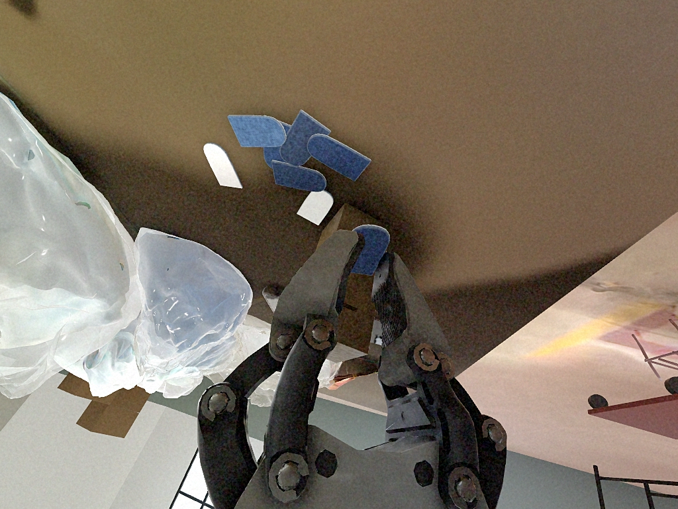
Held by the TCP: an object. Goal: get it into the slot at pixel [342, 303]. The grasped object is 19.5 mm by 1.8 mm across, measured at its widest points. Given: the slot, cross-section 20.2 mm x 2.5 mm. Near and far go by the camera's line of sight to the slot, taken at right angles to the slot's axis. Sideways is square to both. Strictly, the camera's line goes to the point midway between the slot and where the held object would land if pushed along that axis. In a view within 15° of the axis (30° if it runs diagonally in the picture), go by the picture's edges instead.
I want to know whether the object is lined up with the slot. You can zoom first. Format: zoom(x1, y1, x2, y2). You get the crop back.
zoom(290, 220, 470, 400)
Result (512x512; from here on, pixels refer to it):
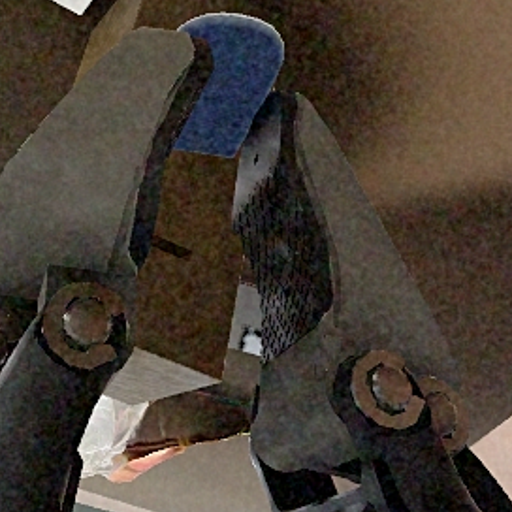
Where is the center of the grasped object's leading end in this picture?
(181, 146)
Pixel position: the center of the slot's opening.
(148, 238)
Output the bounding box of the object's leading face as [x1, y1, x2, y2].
[128, 134, 233, 159]
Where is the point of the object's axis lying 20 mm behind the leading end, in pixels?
(210, 84)
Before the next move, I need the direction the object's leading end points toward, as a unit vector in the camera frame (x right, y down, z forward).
[-0.19, 0.55, 0.81]
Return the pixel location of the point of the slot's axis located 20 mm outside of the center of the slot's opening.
(196, 208)
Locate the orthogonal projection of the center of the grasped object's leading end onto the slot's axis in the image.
(212, 198)
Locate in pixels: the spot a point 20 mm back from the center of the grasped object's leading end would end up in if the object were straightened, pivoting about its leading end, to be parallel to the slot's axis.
(240, 101)
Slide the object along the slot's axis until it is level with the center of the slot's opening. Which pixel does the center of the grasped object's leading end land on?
(122, 192)
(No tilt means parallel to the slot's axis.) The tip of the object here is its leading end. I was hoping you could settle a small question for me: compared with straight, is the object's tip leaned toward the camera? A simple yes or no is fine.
No
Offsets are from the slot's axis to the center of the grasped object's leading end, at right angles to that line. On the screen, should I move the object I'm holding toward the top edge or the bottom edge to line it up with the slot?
bottom
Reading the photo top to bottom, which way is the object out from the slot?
Toward the top
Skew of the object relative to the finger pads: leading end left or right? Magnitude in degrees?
2° right
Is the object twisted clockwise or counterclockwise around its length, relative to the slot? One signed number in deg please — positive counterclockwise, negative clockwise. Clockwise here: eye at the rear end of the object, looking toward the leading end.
9
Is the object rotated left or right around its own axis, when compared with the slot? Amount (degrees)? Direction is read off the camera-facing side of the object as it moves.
9° right
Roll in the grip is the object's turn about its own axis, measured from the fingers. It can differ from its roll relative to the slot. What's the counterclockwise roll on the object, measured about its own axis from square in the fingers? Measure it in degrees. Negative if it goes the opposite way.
1
